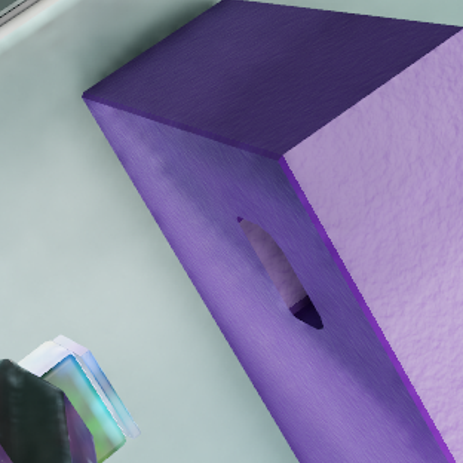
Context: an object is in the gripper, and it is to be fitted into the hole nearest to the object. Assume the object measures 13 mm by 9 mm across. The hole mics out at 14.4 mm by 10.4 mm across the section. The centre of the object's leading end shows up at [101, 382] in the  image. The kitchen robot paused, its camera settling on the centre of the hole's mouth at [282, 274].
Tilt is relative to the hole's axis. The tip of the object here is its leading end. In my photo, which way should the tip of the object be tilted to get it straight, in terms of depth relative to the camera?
Toward the camera

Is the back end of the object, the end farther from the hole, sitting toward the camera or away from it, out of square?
Toward the camera

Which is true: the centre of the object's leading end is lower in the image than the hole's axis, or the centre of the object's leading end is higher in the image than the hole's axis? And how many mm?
higher, 2.0 mm

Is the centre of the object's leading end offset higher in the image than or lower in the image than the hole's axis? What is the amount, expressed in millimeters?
higher, 2.0 mm

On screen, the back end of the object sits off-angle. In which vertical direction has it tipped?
Down
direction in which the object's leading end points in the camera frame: [0.76, -0.56, 0.32]
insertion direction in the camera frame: [0.80, -0.54, 0.24]
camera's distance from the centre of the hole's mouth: 19.8 cm
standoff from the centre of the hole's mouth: 23.6 mm
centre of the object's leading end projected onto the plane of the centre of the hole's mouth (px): [273, 259]
